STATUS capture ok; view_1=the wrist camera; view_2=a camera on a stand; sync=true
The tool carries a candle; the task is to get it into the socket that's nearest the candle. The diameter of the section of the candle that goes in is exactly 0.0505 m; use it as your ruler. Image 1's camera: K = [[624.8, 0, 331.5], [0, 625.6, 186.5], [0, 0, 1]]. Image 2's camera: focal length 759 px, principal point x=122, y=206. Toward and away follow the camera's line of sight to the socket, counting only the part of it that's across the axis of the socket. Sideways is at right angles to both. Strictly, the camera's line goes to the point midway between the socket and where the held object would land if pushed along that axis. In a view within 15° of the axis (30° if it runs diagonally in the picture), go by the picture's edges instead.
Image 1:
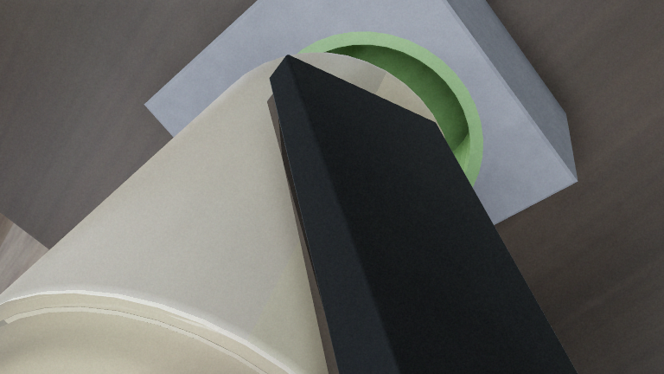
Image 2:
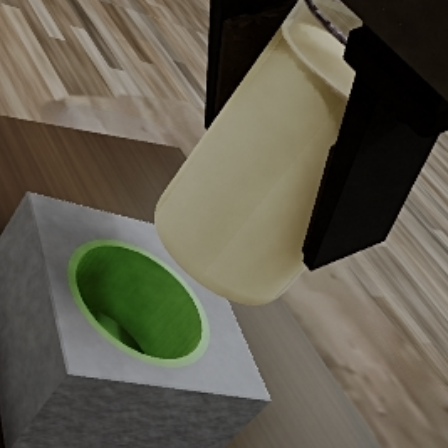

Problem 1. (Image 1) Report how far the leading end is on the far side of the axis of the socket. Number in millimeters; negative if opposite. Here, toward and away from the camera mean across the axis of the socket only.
-8.4
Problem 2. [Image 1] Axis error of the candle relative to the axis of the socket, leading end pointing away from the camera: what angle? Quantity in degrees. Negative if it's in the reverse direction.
0
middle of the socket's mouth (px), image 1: x=367, y=143
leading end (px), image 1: x=329, y=169
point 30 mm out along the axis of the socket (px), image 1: x=339, y=200
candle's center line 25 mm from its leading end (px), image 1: x=292, y=236
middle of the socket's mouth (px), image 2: x=140, y=299
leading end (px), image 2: x=217, y=249
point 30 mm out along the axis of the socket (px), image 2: x=185, y=241
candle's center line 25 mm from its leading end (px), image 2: x=260, y=195
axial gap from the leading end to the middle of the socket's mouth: 34.3 mm
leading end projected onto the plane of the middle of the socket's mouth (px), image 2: x=163, y=314
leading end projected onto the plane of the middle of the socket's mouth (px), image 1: x=364, y=107
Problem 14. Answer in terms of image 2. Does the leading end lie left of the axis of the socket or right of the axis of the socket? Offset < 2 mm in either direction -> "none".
right
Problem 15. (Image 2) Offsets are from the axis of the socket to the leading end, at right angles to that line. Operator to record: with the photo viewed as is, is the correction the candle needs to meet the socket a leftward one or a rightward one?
Leftward
